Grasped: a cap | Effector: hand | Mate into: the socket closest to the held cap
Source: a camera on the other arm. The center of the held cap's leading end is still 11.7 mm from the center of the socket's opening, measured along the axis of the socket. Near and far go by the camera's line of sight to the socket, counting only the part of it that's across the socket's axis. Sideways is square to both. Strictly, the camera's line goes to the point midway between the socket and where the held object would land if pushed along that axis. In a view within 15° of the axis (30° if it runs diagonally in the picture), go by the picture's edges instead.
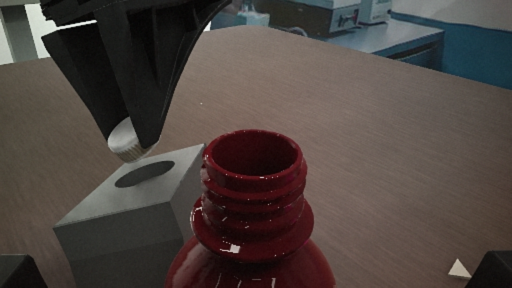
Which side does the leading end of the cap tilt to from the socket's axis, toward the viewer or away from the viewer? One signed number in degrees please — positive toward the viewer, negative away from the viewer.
-18

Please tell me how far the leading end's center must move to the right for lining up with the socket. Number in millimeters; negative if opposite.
-3.9

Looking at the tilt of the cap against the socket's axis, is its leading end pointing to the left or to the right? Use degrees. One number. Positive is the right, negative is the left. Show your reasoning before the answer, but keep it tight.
Leading end at (141, 145)
10 mm back along its center line: (131, 134)
If it were straight, that would be at (135, 130)
The difference has a component of 5.8 px to the left
At about 1.65 px/mm, that's 5.8 / 1.65 = 3.5 mm
Its tail end leans asin(3.5 / 10) = 20° that way, so its leading end points to the right
So: 20

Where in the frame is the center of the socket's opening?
(145, 173)

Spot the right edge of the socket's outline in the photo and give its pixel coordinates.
(174, 162)

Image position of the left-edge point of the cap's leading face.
(122, 159)

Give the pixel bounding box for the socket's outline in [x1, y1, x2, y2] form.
[114, 160, 174, 187]

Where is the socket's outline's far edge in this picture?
(142, 166)

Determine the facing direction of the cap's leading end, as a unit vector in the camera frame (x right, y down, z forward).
[0.45, 0.65, 0.62]

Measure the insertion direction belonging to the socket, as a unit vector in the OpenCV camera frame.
[0.27, 0.92, 0.28]

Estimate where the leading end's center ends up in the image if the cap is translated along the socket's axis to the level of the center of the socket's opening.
(147, 161)
